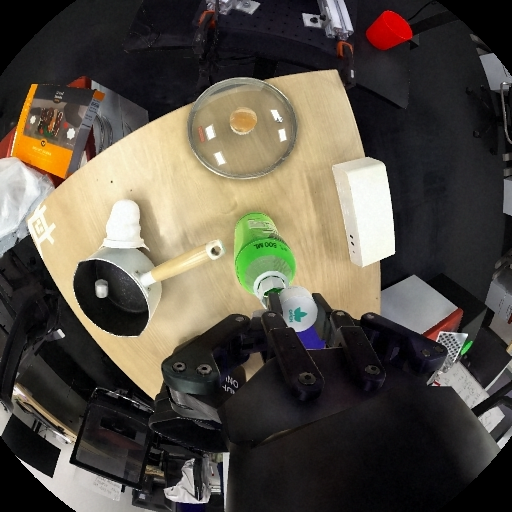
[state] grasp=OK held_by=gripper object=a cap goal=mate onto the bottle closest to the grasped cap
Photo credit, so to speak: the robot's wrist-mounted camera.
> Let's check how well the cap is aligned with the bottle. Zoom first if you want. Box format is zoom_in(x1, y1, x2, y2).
zoom_in(230, 260, 330, 360)
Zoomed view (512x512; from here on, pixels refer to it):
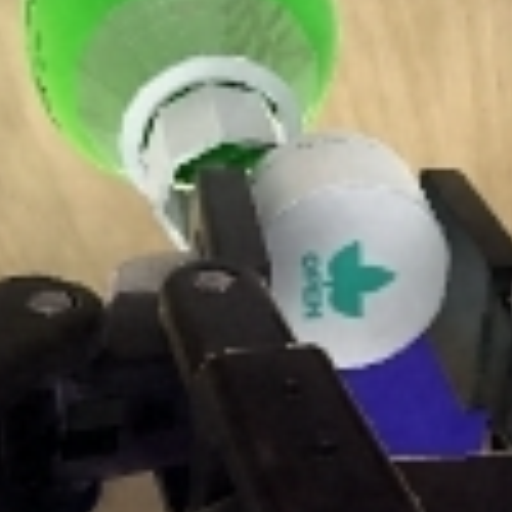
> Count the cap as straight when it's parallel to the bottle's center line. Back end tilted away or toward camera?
toward
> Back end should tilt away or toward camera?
away
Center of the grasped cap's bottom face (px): [326, 219]
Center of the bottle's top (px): [229, 199]
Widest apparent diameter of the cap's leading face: 190 px
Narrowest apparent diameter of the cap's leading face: 170 px
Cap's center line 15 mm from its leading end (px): [341, 263]
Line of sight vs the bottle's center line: 35°
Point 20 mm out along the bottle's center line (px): [250, 275]
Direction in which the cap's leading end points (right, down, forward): [0.01, -0.22, 0.98]
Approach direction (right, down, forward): [-0.08, -0.38, 0.92]
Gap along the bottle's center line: 9.2 mm
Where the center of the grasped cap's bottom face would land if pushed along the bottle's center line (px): [313, 187]
